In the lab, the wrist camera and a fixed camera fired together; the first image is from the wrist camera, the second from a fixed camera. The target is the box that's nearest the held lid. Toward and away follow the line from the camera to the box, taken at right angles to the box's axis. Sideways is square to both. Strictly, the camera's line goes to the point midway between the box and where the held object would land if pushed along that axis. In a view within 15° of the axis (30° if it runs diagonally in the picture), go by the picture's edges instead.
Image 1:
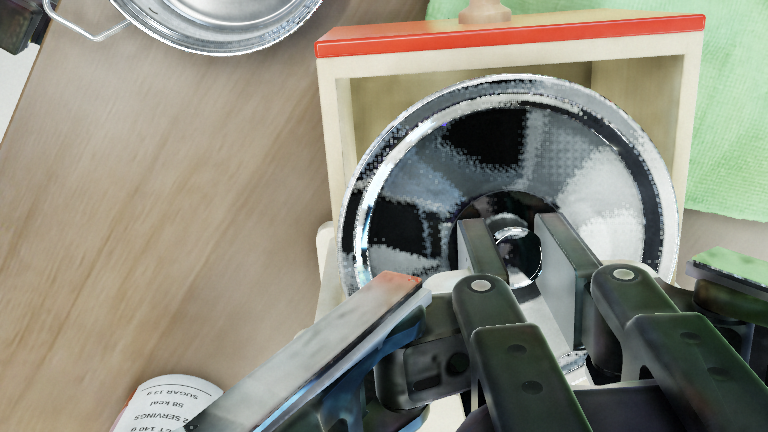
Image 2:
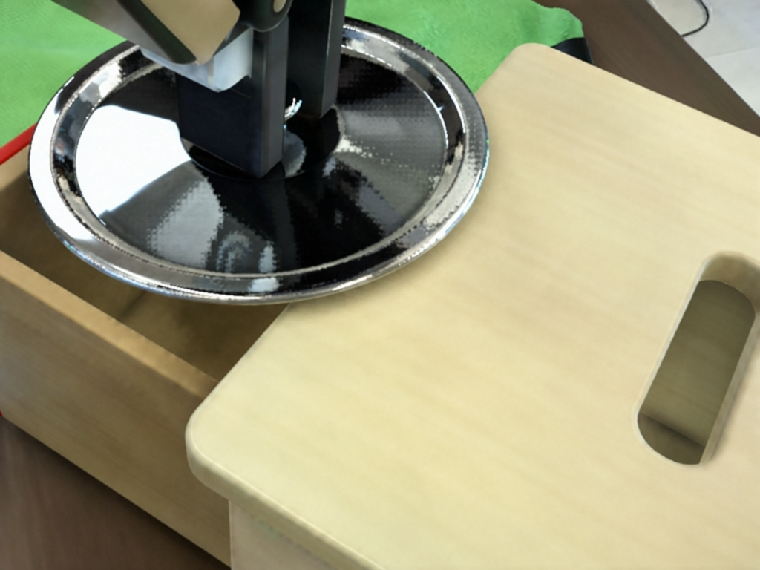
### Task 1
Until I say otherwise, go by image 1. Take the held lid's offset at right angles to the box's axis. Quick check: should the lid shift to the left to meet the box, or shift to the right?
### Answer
It should shift to the right.
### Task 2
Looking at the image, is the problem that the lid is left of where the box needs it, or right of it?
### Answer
It's left of it.
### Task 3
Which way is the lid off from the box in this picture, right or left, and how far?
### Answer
Left, 1.2 mm
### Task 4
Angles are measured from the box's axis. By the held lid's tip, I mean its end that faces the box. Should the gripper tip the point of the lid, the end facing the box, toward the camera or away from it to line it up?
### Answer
Toward the camera
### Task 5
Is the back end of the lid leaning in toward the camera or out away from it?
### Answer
toward
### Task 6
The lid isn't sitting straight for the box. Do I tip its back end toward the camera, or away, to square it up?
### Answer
Away
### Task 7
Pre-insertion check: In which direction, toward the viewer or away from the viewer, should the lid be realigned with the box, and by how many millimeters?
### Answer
Away from the viewer, 8.7 mm
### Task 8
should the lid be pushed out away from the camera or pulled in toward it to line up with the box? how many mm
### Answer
pushed out away from the camera, 8.7 mm
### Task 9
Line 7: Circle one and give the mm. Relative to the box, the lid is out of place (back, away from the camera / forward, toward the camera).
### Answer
Forward, toward the camera, 8.7 mm
